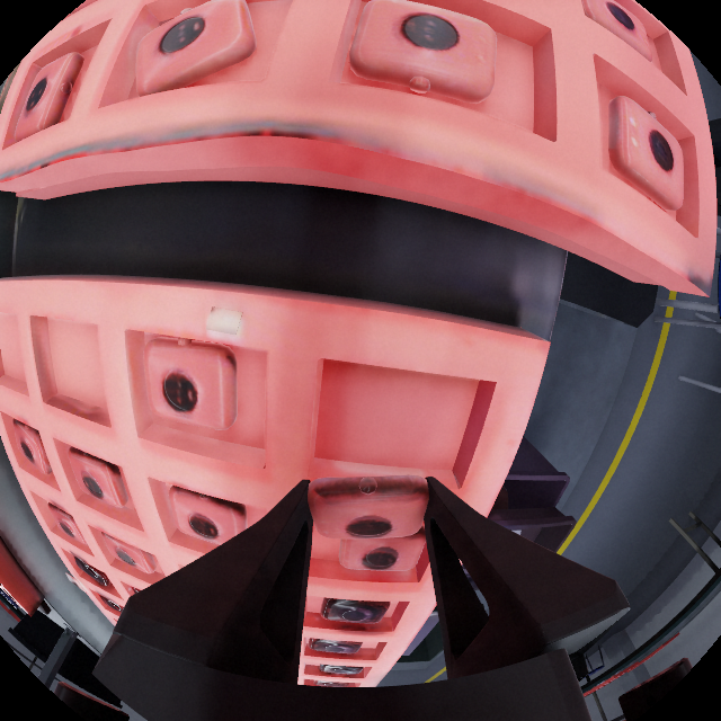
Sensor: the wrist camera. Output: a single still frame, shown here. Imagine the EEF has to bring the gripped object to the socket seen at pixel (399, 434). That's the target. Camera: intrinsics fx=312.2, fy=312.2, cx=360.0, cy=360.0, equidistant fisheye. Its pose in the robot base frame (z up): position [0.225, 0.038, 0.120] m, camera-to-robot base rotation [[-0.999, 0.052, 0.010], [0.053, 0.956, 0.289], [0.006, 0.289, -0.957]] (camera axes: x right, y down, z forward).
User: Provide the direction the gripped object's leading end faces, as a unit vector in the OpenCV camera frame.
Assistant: [-0.01, -0.54, 0.84]
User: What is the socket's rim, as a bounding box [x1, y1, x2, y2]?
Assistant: [307, 357, 497, 489]
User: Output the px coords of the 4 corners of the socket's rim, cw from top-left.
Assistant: (317, 357), (497, 380), (461, 489), (307, 477)
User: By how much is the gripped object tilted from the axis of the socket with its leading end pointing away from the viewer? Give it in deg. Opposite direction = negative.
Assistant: -16
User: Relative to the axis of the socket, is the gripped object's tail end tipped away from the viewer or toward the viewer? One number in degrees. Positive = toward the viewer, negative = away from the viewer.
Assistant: -16
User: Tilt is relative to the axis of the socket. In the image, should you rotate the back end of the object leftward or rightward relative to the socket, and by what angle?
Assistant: Rightward, 2°
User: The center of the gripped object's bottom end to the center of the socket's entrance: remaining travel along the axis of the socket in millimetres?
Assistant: 7.5 mm
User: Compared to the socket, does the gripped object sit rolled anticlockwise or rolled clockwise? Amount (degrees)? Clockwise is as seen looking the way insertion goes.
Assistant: 10° anticlockwise
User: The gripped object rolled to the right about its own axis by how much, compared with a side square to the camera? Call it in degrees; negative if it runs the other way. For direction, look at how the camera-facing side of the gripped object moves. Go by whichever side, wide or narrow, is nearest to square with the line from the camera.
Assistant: 0
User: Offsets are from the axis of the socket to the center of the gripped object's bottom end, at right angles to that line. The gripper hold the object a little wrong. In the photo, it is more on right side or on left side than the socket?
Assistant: Left side
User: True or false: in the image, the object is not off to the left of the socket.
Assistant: False
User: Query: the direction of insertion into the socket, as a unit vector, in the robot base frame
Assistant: [0.00, 0.00, -1.00]
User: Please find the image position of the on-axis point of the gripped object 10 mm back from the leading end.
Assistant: (368, 524)
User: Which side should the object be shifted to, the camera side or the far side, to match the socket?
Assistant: The camera side, 23.3 mm.
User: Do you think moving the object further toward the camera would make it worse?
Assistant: No
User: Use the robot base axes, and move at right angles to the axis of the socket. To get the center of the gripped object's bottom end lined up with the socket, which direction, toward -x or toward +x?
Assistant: -x
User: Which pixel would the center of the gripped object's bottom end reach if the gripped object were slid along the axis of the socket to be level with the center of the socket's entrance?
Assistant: (367, 488)
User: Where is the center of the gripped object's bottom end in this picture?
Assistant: (368, 501)
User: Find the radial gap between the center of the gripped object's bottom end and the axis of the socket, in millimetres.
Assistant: 27.1
